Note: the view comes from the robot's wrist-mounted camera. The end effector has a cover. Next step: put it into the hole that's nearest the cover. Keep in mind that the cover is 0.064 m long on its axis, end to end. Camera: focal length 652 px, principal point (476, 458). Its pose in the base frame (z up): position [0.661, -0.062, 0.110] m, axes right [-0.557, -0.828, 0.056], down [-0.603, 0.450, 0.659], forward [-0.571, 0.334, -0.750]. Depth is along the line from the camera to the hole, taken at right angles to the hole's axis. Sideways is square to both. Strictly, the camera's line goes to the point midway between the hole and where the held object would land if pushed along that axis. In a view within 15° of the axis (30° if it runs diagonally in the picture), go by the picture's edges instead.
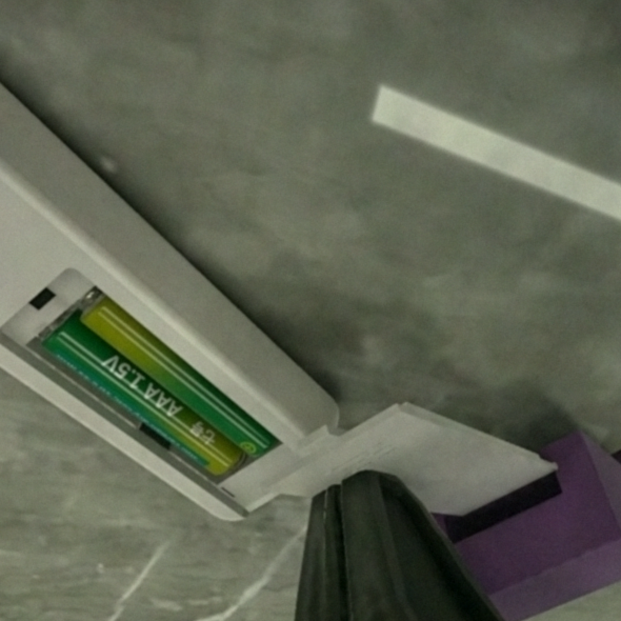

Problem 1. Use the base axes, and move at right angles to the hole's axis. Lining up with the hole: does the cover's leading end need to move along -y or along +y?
+y

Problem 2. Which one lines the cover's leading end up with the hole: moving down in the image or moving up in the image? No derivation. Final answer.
Down

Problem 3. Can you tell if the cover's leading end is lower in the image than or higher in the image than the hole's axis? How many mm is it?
4 mm higher

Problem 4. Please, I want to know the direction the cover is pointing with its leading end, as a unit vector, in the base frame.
[-0.83, 0.00, -0.56]

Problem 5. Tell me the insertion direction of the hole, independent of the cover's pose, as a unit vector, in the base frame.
[-0.90, 0.00, -0.43]

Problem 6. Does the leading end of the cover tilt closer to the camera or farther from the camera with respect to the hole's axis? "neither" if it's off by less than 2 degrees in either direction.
Farther

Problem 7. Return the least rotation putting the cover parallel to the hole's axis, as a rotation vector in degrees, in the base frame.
[0, 8, 0]

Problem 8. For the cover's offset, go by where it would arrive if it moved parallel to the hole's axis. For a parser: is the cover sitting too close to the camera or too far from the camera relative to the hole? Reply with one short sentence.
It is too close to the camera.

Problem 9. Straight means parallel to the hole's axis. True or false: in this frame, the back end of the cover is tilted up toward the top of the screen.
False

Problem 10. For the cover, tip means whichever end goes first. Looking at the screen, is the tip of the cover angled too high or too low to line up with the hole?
Too high

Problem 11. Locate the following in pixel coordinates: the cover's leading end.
(509, 490)

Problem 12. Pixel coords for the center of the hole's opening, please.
(500, 505)

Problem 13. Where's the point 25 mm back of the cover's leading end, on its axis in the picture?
(455, 477)

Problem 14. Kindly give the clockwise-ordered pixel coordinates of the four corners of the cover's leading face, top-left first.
(463, 508), (555, 462), (558, 470), (465, 515)

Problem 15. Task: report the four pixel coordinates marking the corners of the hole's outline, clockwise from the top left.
(442, 517), (552, 463), (563, 492), (450, 545)

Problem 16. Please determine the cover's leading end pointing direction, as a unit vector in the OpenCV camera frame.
[0.43, 0.13, 0.89]

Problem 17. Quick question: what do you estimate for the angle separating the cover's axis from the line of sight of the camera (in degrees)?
23

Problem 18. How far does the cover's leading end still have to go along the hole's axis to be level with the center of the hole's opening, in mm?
2 mm

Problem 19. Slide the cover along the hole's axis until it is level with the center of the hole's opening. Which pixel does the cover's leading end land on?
(513, 491)

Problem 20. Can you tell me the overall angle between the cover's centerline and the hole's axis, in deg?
8
